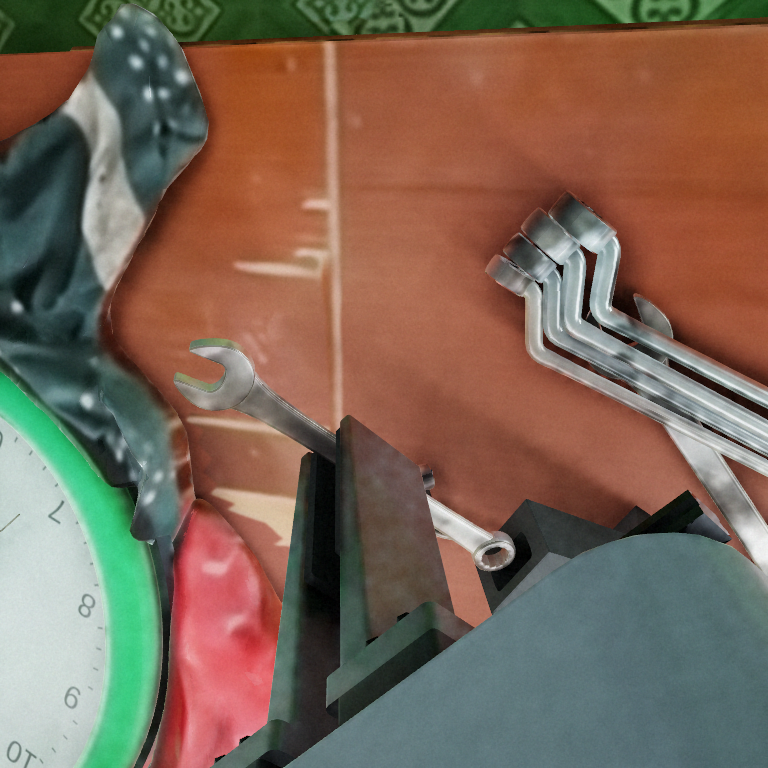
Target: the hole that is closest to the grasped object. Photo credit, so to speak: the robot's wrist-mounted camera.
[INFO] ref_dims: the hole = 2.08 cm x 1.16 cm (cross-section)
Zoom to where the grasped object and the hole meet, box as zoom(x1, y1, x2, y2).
zoom(400, 450, 590, 640)
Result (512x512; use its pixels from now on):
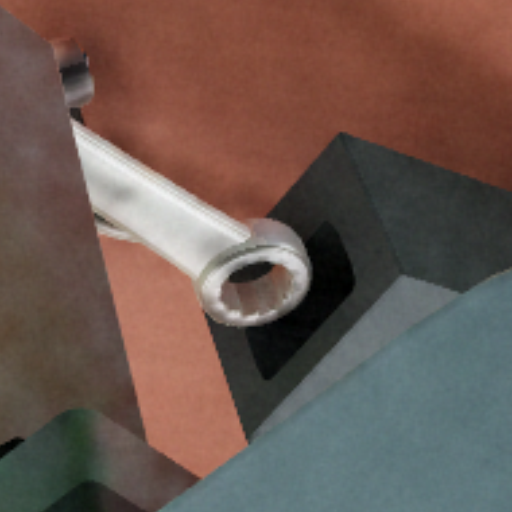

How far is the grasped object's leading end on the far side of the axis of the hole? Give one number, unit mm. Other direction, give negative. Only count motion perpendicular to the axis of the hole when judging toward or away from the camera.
0.0

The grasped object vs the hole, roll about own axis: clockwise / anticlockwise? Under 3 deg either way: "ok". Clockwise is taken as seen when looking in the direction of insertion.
ok

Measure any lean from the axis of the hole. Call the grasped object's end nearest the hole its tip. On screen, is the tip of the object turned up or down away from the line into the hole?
down

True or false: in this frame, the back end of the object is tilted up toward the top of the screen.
True

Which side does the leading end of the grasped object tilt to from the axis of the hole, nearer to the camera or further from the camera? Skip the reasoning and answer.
further

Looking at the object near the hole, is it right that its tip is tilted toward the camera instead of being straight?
No
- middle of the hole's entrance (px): (297, 300)
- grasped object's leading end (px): (288, 296)
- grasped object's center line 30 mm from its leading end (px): (130, 196)
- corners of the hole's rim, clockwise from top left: (330, 214), (359, 283), (264, 387), (239, 316)
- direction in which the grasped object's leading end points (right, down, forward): [0.72, 0.52, 0.46]
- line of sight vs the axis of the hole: 52.3 deg
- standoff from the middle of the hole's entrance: 1.5 mm
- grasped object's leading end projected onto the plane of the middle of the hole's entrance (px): (297, 299)
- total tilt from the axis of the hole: 13.2 deg
